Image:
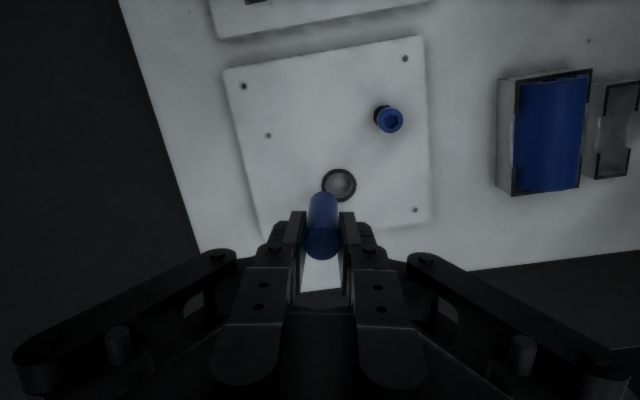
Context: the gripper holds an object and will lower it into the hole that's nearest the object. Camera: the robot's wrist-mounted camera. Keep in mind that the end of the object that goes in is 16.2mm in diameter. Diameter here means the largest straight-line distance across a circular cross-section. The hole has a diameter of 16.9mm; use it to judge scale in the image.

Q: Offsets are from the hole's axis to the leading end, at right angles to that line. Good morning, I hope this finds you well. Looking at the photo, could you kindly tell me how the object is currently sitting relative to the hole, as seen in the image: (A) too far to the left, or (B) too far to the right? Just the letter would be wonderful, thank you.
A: A
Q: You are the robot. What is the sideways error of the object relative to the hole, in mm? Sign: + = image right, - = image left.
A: -9.8 mm
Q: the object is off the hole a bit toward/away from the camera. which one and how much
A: away, 4.0 mm
